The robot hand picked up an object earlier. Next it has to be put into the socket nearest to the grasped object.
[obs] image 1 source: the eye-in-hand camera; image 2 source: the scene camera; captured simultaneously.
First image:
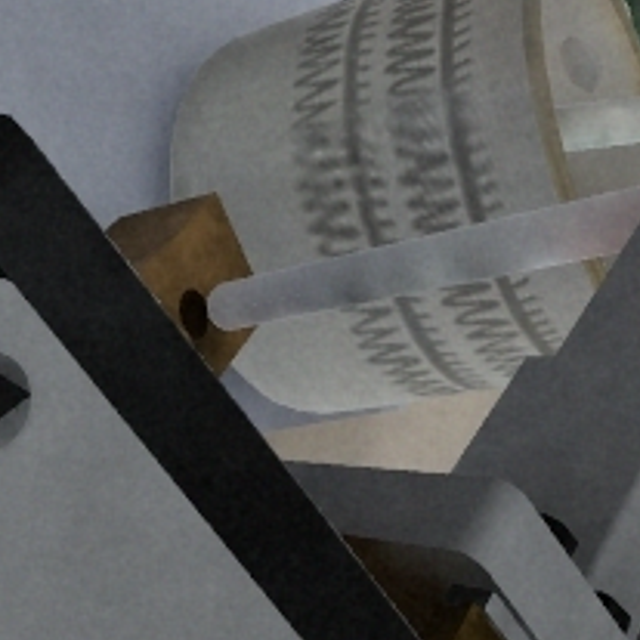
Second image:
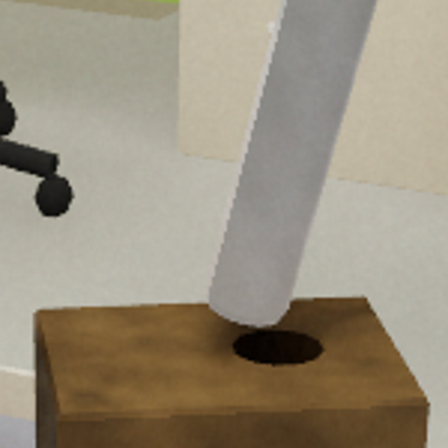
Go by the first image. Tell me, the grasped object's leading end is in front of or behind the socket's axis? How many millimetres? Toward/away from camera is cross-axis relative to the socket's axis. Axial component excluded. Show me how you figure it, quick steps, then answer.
The first image: leading end at (220, 308), socket at (194, 313)
The second image: leading end at (242, 312), socket at (277, 347)
Let g be the gap along the axis, d the offset away from the first image's camera, and s the offset downward in the first image
s ≈ 0.0 mm
In the first image it looks 4.5 mm out along the axis: 0.83 g + 0.56 d = 4.5
In the second image it looks -3.4 mm across the axis (right is positive): -0.98 d + 0.21 s = -3.4
Solving: g = 3.1 mm, d = 3.5 mm
So: behind, 3.5 mm

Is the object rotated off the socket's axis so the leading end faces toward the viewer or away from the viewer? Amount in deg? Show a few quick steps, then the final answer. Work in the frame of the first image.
If it were straight, the object would be seen about 57° from end-on
It's seen about 44° from end-on
Its back end leans 57 - 44 = 13° toward the viewer, so its leading end points away from the viewer
So: away, 13°

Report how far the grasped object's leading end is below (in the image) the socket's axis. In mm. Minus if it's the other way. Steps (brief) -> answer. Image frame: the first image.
Leading end at (220, 308), socket at (194, 313)
Gap along the axis ≈ 3.1 mm
Pushed straight in, it lands at (205, 311)
Its miss has a component of 0.2 px toward the top of the picture
Scale that way ≈ 5.99 px/mm
Offset = 0.2 / 5.99 = 0.0 mm
So: 0.0

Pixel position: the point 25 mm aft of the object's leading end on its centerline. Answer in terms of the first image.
(328, 284)

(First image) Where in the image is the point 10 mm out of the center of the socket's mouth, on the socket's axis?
(243, 303)

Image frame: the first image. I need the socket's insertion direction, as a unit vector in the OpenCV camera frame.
[-0.85, 0.27, 0.45]

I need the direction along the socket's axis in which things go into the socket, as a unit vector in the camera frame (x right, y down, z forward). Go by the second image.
[-0.01, 0.88, 0.47]

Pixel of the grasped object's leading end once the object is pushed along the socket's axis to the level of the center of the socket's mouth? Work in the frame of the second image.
(241, 343)

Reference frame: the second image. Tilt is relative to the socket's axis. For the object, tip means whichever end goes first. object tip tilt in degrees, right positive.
-13

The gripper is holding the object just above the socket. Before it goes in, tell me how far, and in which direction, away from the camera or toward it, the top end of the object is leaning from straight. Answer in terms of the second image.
3 degrees, toward the camera
